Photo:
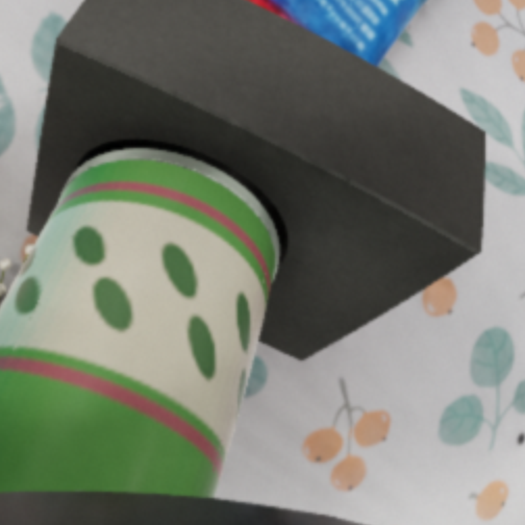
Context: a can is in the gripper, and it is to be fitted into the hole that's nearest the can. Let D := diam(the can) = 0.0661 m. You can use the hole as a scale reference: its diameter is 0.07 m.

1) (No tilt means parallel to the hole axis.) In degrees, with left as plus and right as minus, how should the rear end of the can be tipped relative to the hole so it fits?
+2°

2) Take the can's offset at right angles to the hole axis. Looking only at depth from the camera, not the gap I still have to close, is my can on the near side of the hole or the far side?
It's on the near side.

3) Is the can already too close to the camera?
Yes

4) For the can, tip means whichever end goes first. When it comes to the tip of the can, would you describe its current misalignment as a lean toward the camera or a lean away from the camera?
Away

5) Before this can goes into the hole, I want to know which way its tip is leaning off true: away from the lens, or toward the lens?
Away from the lens

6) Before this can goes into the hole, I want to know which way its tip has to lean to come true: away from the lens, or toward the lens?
Toward the lens
